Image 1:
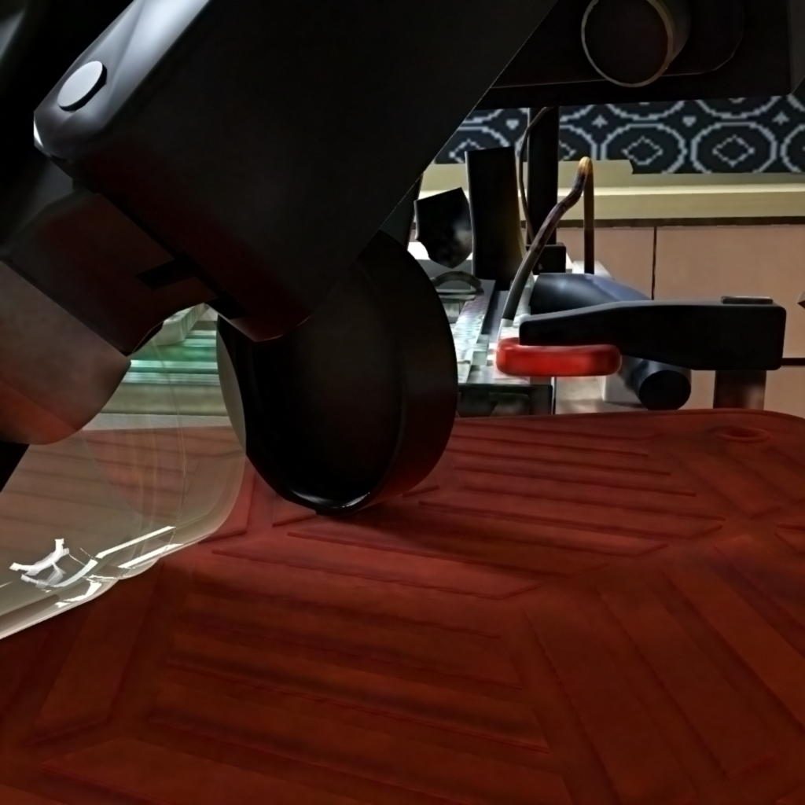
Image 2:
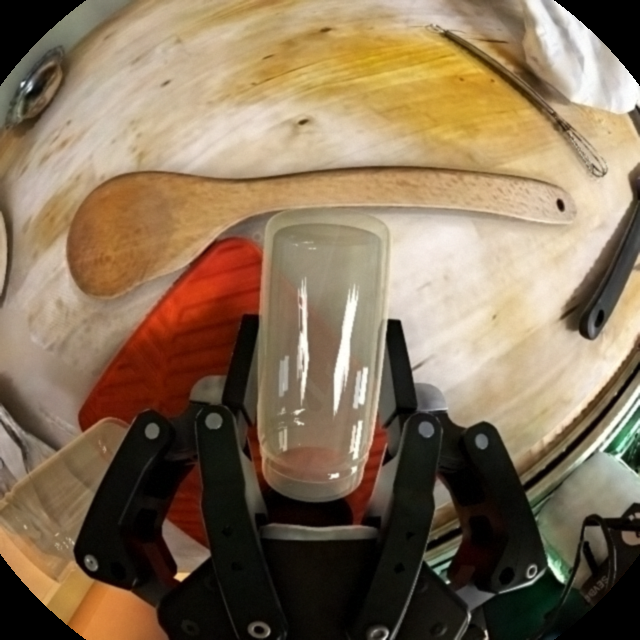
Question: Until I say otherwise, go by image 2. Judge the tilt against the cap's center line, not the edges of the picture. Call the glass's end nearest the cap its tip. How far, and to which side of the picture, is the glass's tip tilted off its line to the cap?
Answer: 5.3° to the right
